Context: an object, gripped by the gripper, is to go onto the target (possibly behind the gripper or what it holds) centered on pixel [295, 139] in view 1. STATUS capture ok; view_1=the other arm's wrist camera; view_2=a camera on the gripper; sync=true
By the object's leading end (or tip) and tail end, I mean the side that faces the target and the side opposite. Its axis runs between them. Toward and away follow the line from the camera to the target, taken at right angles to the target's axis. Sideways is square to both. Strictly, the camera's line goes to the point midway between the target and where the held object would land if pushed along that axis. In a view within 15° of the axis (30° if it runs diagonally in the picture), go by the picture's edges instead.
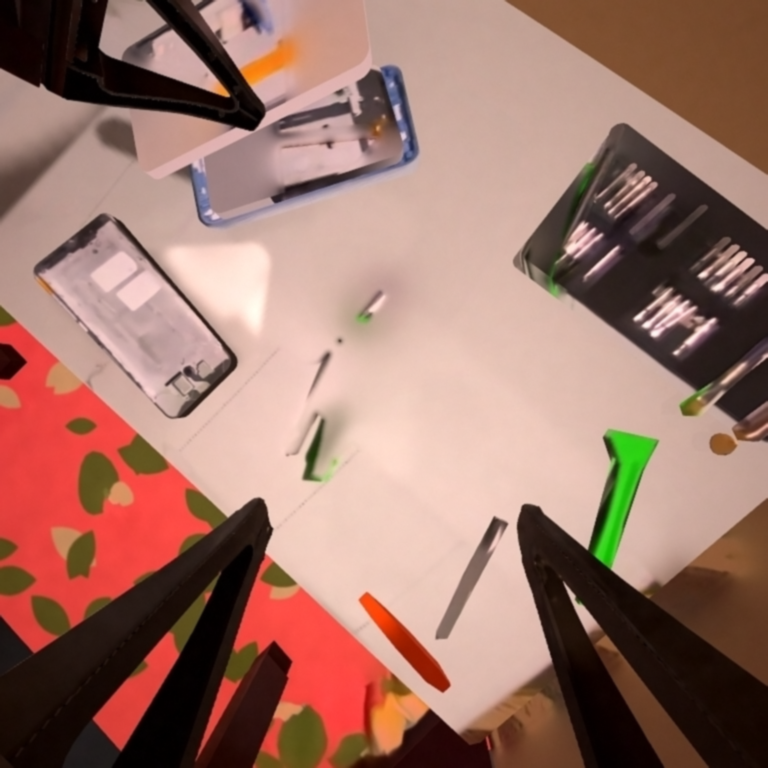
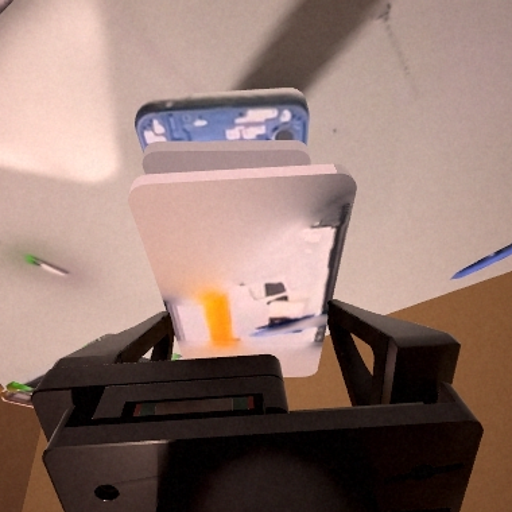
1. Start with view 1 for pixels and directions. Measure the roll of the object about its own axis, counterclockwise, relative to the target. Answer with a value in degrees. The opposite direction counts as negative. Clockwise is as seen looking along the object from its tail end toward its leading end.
0
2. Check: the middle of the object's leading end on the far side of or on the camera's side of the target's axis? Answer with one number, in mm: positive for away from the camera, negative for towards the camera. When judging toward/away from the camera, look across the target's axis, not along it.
+7.7
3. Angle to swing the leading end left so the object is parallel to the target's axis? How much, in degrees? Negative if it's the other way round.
+8
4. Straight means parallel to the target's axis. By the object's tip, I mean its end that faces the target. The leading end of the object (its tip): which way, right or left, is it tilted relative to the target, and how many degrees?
Right, 8°
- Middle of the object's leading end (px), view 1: [243, 66]
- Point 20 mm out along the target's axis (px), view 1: [283, 109]
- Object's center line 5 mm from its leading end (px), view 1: [236, 55]
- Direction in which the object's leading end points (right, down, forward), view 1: [0.21, 0.01, 0.98]
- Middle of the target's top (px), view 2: [235, 250]
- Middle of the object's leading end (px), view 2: [248, 300]
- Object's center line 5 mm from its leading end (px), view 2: [249, 308]
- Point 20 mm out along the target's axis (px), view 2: [237, 278]
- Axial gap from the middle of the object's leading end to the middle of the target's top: 41.7 mm
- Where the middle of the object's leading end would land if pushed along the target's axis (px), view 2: [244, 235]
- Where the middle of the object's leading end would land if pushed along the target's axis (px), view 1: [278, 137]
